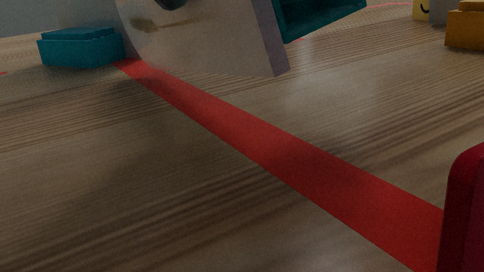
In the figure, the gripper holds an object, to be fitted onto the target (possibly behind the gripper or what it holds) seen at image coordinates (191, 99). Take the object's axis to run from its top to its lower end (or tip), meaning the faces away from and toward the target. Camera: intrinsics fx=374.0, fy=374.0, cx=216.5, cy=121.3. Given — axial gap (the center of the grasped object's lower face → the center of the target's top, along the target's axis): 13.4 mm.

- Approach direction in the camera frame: [0.11, 0.92, 0.37]
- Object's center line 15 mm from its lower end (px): (177, 38)
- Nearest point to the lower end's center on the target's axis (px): (187, 71)

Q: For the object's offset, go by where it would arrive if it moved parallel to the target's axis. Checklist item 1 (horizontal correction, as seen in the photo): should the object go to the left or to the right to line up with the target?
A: Left

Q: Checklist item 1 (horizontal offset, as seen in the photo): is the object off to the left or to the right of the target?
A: Right
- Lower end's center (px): (189, 70)

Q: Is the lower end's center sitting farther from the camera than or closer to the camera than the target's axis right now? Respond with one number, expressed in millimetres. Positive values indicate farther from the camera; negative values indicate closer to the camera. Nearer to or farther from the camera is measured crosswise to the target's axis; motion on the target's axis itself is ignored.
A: 0.7

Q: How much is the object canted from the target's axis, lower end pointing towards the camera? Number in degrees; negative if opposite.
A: 3
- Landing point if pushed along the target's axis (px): (193, 98)

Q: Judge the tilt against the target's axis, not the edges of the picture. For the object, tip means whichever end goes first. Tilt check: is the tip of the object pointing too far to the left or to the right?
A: right

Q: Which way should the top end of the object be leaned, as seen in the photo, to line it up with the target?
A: Right
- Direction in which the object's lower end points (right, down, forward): [0.33, 0.89, 0.32]
